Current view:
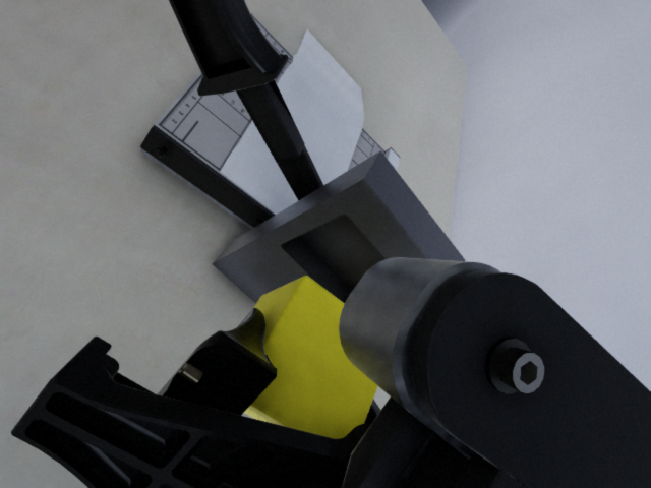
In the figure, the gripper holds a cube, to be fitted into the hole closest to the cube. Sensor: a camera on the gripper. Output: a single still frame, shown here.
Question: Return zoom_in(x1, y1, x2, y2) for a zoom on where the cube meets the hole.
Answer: zoom_in(140, 140, 480, 480)
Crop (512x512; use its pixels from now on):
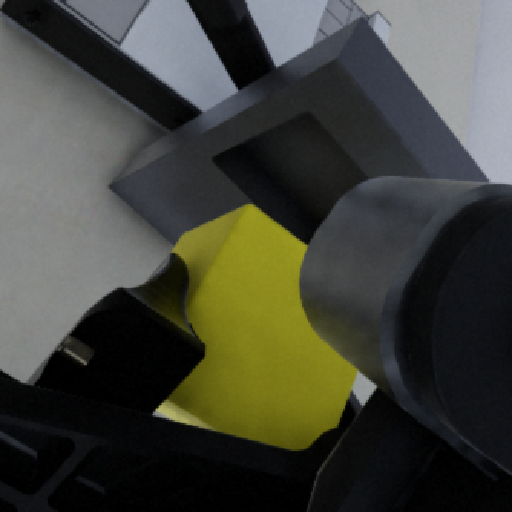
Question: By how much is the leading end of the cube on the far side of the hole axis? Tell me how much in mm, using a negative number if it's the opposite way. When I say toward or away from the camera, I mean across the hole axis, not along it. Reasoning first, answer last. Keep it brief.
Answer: Leading end at (275, 264), hole at (303, 189)
Gap along the axis ≈ 33.9 mm
Pushed straight in, it lands at (308, 199)
Its miss has a component of 6.6 px away from the camera
Scale that way ≈ 1.45 px/mm
Offset = 6.6 / 1.45 = 4.6 mm
=> +4.6
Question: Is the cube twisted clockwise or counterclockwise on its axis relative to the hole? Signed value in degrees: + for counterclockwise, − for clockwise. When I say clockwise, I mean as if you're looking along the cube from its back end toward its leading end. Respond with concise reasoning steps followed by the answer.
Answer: Across its leading end, its midline runs from (212, 218) to (334, 307)
Matched to the hole, that would run from (218, 216) to (327, 307)
So it's rolled about 8° counterclockwise
=> +8
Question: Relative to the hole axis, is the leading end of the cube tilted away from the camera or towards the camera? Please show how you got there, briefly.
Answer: If it were straight, the cube would be seen about 61° from end-on
It's seen about 69° from end-on
Its back end leans 69 - 61 = 8° away from the camera, so its leading end points towards the camera
=> Towards
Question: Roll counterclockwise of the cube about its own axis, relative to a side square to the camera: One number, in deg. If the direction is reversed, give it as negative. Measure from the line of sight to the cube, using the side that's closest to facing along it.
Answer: -23
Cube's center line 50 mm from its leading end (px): (210, 392)
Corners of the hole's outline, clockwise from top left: (209, 158), (308, 109), (409, 224), (300, 249)
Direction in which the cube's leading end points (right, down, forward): [0.43, -0.75, 0.51]
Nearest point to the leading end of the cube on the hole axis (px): (270, 254)
